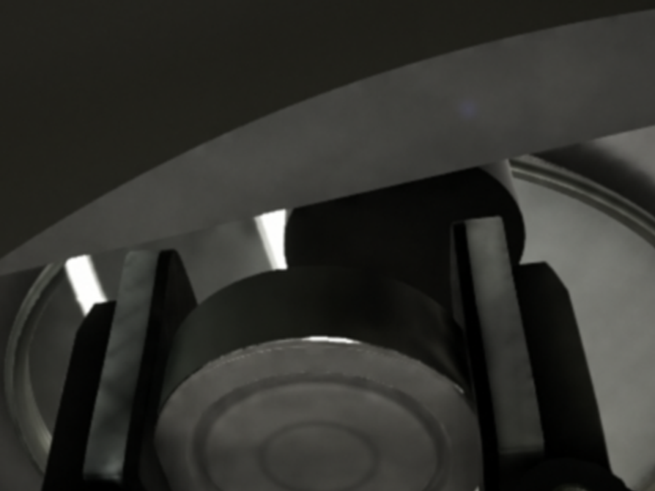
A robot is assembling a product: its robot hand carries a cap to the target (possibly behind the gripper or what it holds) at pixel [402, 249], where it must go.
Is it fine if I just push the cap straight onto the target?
No. Swing the cap's rear end 2.2° farther from the camera, pivoting on its leading end. Shift the cap 0.013 m right and 0.010 m farther from the camera. Then guide it straight on.
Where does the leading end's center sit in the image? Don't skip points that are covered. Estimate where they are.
[319, 380]
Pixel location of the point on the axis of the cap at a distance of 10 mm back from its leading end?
[318, 442]
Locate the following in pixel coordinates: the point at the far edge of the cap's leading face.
[329, 473]
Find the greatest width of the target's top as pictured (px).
244
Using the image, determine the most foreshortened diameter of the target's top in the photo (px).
178
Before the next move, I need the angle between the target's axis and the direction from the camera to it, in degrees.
42.5
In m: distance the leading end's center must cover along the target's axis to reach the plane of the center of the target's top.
0.036 m
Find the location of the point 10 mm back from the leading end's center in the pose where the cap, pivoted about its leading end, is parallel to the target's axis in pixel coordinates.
[319, 443]
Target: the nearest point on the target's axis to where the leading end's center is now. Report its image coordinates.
[419, 424]
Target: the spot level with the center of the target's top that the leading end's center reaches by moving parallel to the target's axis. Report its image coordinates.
[320, 207]
